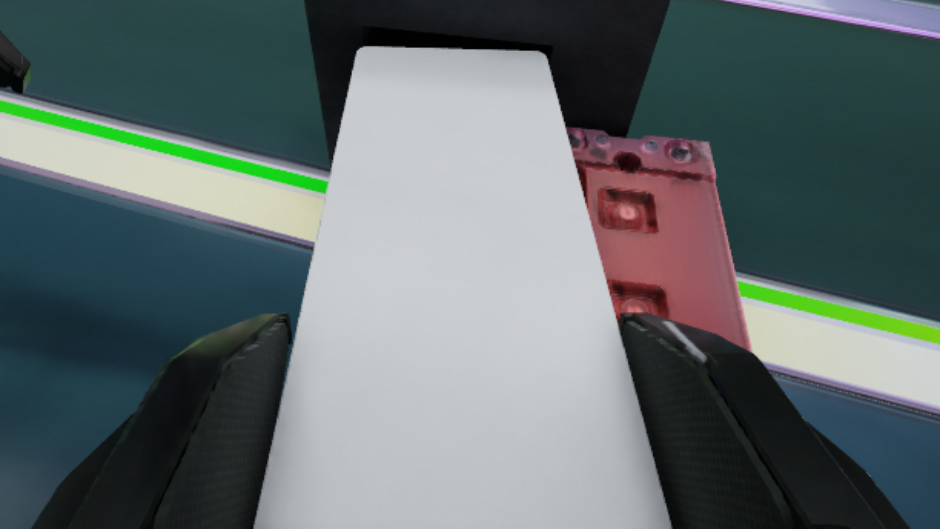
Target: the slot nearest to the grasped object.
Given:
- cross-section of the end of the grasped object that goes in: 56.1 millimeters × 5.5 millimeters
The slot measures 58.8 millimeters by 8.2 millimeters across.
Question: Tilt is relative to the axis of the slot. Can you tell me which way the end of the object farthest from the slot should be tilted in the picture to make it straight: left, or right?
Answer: Left

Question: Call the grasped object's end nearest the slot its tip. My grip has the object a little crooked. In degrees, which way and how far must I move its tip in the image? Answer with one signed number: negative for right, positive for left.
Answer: -7°

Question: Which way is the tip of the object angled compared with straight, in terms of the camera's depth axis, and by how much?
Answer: Away from the camera, 8°
